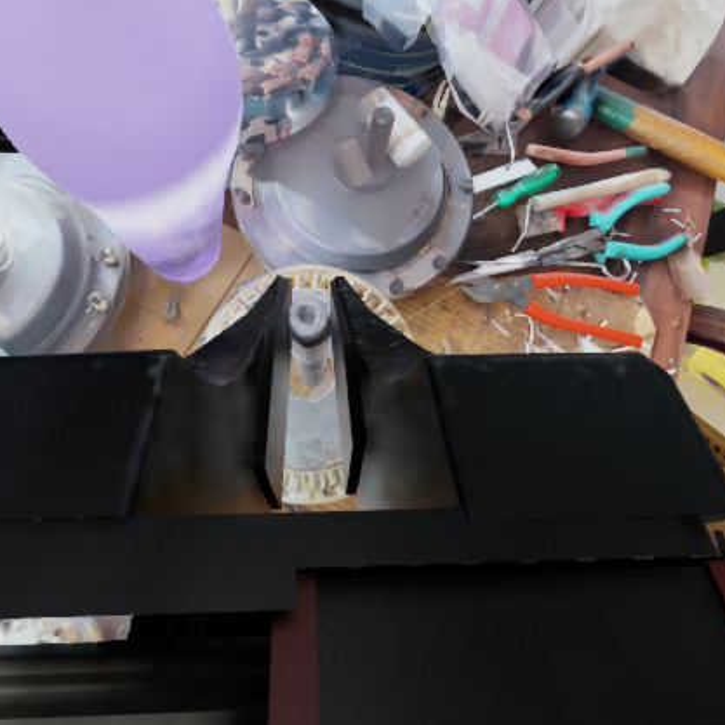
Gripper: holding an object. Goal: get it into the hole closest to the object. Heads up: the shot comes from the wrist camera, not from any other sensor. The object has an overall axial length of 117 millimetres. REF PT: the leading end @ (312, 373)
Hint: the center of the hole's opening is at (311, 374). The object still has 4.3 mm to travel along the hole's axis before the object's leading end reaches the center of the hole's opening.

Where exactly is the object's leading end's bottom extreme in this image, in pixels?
(312, 387)

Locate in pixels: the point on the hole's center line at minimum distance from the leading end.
(312, 374)

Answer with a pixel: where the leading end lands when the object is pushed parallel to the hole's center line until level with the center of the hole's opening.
(311, 373)

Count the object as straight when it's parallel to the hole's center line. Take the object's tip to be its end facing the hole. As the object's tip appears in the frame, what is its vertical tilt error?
Tip tilted down

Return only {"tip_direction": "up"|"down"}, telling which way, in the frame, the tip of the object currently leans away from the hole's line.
{"tip_direction": "down"}

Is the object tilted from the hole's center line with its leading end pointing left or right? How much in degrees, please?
7° right

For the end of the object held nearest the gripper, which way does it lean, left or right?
left

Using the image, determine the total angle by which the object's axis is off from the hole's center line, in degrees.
9
